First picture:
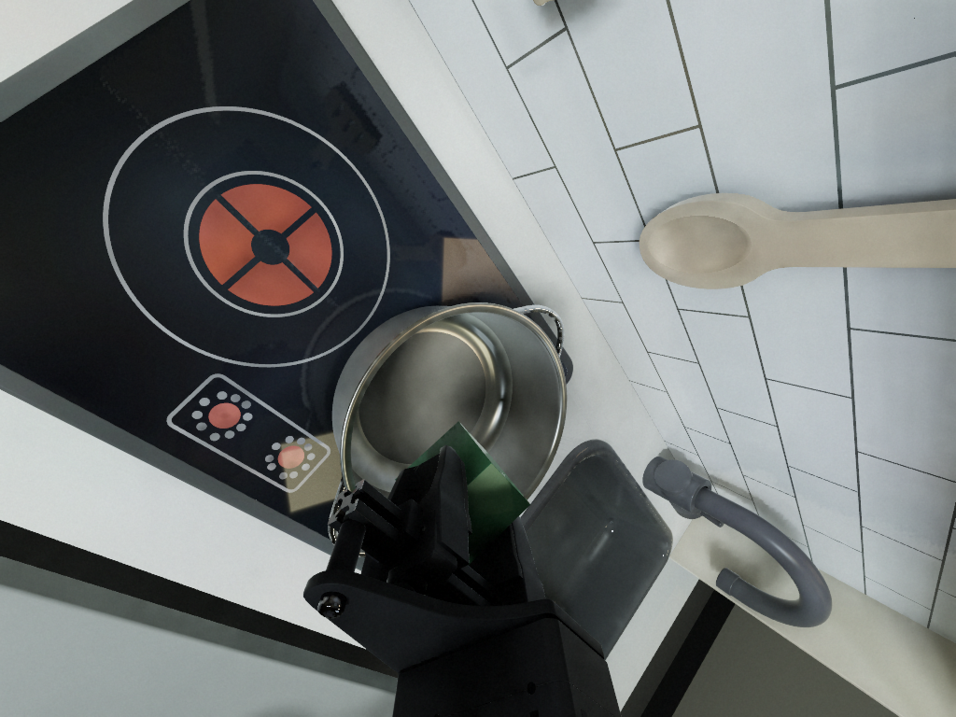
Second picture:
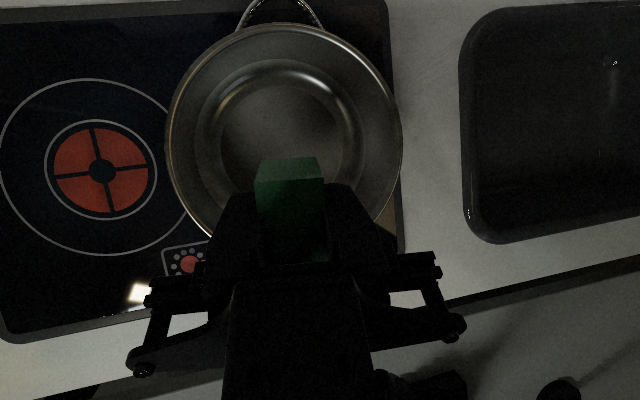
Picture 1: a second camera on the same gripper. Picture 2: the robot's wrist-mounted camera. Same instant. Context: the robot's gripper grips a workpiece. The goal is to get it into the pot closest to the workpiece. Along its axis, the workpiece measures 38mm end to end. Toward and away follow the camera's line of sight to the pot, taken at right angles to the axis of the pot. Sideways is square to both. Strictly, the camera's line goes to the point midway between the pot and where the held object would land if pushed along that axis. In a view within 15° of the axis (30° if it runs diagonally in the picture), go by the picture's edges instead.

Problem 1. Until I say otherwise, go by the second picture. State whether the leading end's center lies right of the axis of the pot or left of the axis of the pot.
Left

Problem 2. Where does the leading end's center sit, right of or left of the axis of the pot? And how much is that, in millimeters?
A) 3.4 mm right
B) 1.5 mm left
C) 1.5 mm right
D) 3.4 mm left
B

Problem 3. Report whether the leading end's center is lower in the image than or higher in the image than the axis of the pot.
Lower

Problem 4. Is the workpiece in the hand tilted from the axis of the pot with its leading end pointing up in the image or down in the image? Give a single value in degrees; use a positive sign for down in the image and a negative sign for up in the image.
-9

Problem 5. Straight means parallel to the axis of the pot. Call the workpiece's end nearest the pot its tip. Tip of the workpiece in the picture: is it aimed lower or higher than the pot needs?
higher

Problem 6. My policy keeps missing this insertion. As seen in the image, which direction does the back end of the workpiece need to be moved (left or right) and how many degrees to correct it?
Right, 6 degrees

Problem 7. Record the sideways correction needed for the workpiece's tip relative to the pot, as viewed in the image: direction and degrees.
Left, 6°
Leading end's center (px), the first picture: (445, 467)
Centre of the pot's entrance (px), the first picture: (473, 431)
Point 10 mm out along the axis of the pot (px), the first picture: (484, 440)
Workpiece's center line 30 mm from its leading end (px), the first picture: (467, 507)
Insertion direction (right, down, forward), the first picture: [-0.53, -0.21, 0.82]
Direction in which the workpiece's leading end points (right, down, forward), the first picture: [-0.35, -0.23, 0.91]
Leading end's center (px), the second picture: (292, 193)
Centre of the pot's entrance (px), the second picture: (292, 151)
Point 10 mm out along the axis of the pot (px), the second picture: (295, 151)
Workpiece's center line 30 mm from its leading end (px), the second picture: (292, 216)
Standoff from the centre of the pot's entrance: 6.2 mm
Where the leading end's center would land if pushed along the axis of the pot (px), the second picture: (290, 191)
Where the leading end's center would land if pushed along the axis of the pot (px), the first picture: (439, 461)

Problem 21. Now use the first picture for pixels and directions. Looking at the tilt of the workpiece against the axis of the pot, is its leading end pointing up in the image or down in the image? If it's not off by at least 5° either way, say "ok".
Up

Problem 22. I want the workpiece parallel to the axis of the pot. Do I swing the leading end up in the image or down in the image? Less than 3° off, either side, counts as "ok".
Down

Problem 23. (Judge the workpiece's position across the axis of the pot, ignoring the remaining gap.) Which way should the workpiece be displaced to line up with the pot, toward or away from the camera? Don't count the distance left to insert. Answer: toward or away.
away

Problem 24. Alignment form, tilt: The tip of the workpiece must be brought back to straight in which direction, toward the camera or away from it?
The tip must be brought back 8° toward the camera.

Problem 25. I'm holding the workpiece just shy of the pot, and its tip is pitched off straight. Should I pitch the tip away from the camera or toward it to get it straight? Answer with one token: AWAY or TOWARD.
TOWARD
